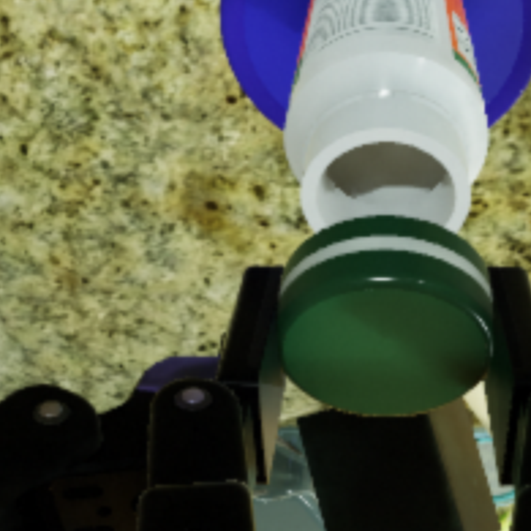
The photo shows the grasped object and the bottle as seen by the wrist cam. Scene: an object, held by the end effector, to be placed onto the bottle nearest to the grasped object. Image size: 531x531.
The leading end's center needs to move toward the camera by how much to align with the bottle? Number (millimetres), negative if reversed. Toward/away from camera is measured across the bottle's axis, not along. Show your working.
Leading end at (386, 293), bottle at (385, 199)
Gap along the axis ≈ 34.6 mm
Pushed straight on, it lands at (386, 180)
Its miss has a component of 18.9 px toward the camera
Scale that way ≈ 3.62 px/mm
Offset = 18.9 / 3.62 = 5.2 mm
So: -5.2

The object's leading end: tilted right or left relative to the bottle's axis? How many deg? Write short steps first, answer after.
Leading end at (386, 293)
10 mm back along its center line: (385, 335)
If it were straight, that would be at (385, 334)
The difference has a component of 0.6 px left
At about 5.81 px/mm, that's 0.6 / 5.81 = 0.1 mm
Its rear end leans asin(0.1 / 10) = 1° that way, so its leading end points right
So: right, 1 degree

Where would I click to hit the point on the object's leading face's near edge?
(386, 214)

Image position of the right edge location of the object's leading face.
(491, 293)

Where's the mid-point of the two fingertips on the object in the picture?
(385, 307)

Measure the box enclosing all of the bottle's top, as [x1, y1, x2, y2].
[301, 128, 471, 262]
